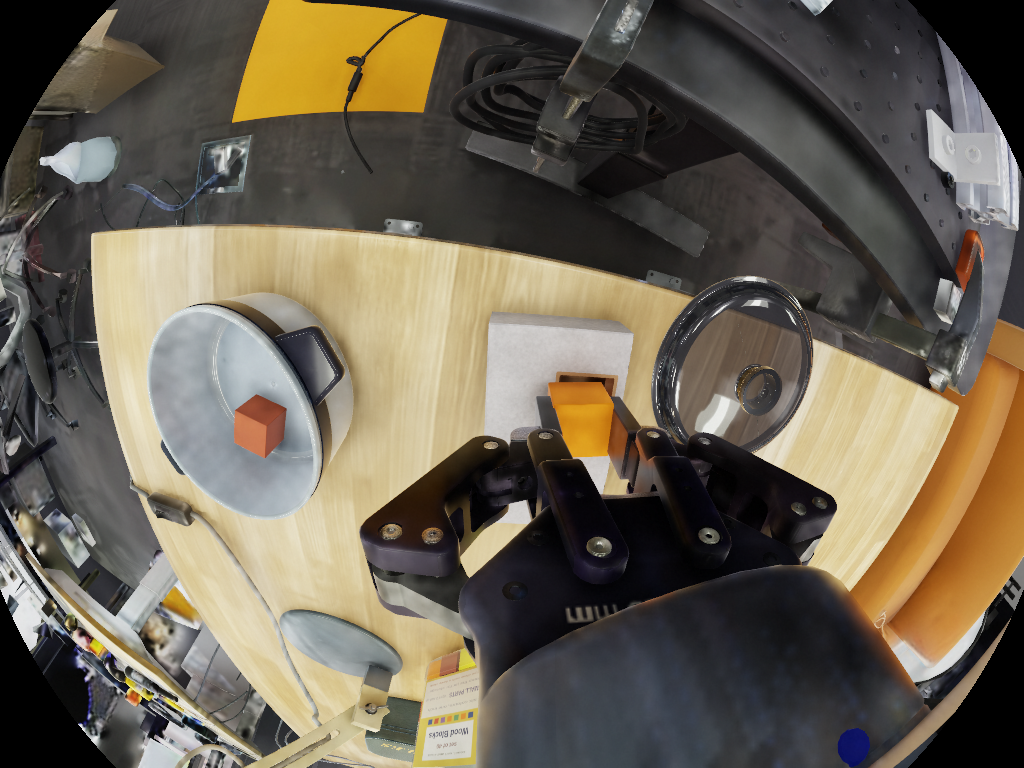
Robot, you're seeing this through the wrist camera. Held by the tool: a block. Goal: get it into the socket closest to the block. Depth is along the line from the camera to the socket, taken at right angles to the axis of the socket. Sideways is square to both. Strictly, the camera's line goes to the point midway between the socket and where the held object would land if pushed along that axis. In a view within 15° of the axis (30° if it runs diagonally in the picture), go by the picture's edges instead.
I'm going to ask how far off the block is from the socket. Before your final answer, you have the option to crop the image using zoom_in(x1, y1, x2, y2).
zoom_in(510, 320, 650, 460)
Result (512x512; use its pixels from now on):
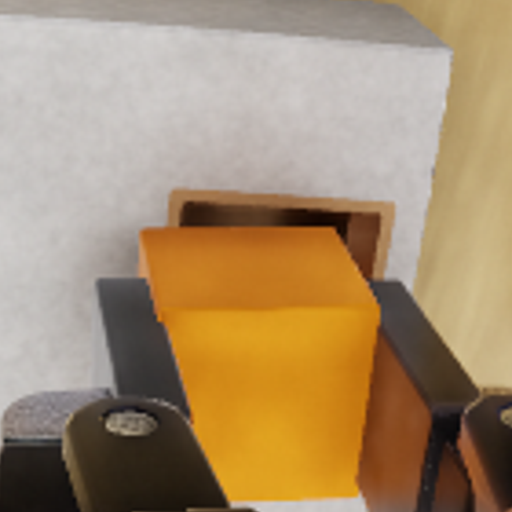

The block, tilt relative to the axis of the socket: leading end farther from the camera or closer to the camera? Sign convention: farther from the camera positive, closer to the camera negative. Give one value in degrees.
0

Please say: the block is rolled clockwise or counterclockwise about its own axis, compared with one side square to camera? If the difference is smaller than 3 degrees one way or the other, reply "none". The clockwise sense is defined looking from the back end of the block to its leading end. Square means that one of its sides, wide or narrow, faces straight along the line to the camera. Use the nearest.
clockwise

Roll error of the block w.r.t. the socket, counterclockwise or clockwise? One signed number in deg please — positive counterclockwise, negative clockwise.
4

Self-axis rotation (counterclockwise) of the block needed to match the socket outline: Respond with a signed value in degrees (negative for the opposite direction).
-4

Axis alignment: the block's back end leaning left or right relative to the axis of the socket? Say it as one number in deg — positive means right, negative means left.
0
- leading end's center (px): x=232, y=317
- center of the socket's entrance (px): x=270, y=303
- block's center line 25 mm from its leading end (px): x=263, y=406
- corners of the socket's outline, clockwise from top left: x=182, y=200, x=383, y=213, x=350, y=397, x=159, y=388
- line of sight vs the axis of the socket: 27 degrees
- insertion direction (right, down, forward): [0.00, -0.37, 0.93]
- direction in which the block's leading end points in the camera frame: [0.00, -0.37, 0.93]
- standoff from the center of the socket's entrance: 1.2 mm
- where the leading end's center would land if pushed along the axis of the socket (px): x=231, y=313
